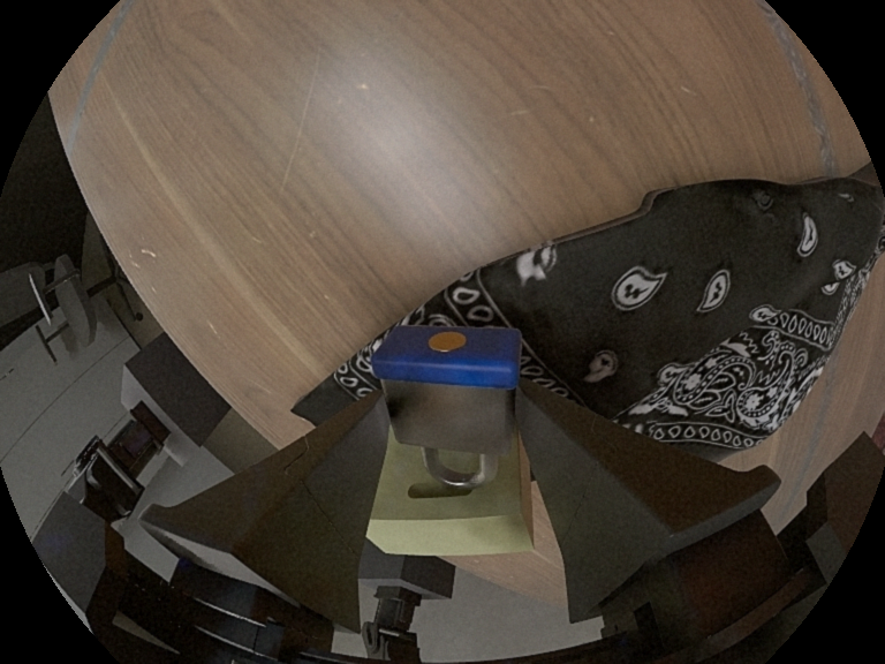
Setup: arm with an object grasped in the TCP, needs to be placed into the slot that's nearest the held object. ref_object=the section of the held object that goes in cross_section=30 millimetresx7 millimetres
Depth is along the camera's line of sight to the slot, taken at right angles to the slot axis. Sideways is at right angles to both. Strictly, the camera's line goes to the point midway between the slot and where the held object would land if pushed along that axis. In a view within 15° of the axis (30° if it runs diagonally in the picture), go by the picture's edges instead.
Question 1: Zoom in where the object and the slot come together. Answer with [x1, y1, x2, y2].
[280, 300, 560, 580]
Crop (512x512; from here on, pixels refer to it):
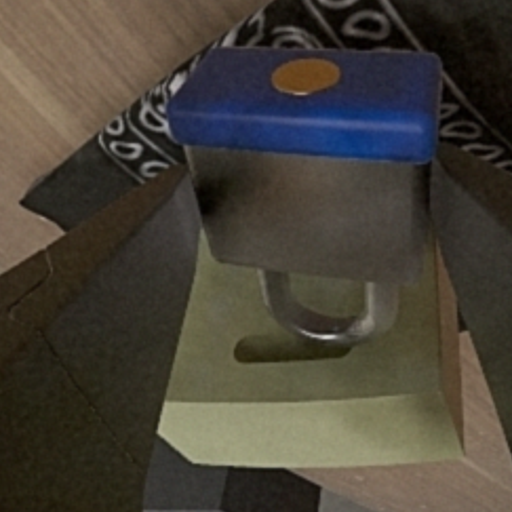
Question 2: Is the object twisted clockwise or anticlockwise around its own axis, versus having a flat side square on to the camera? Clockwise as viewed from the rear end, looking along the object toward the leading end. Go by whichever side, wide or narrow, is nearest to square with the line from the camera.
Clockwise
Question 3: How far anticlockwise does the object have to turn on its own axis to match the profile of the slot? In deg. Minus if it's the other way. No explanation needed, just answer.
7
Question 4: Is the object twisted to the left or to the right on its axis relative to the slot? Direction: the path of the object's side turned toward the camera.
Left
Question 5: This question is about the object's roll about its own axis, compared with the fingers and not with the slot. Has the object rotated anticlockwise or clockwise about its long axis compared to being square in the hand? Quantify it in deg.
15° clockwise
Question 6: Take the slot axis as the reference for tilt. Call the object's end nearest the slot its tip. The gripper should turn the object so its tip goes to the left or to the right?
So the tip goes to the right.
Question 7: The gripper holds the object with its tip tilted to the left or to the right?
The tip is tilted to the left.
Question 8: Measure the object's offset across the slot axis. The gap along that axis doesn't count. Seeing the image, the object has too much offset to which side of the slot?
The right
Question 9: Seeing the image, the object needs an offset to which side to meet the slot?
The left
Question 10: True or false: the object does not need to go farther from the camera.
False
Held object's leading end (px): (332, 340)
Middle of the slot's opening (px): (292, 346)
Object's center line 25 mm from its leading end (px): (325, 271)
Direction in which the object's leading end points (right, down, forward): [0.10, 0.88, 0.46]
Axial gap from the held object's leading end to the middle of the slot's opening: 5.7 mm
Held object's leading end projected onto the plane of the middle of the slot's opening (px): (339, 352)
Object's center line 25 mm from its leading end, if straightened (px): (297, 275)
